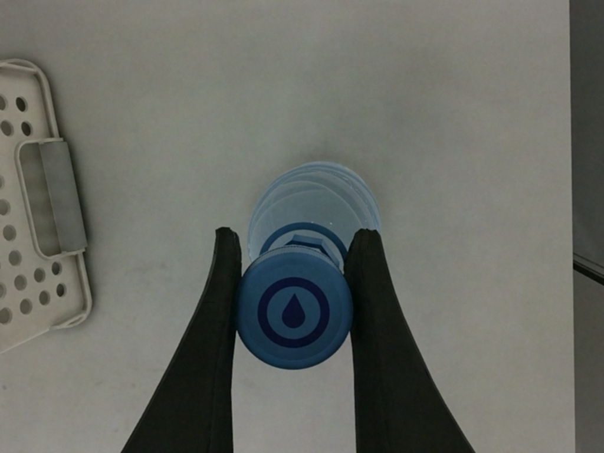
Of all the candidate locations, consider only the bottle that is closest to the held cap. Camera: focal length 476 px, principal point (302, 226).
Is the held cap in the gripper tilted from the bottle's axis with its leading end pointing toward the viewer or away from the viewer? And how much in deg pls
away, 7 deg
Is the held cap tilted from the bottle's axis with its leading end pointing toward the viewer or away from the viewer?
away
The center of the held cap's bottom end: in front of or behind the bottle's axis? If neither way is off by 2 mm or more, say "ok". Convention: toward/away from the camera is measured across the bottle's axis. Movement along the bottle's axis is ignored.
ok
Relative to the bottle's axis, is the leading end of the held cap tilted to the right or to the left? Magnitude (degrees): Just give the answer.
left, 5 deg
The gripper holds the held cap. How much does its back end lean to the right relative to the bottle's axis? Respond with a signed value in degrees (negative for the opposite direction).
5
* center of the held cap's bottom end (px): (293, 300)
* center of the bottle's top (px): (300, 277)
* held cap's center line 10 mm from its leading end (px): (293, 309)
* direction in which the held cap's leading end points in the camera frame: [-0.03, -0.08, 1.00]
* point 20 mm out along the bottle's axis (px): (294, 296)
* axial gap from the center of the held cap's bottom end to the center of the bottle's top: 22.7 mm
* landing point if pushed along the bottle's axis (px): (300, 278)
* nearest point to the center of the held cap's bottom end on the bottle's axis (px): (293, 299)
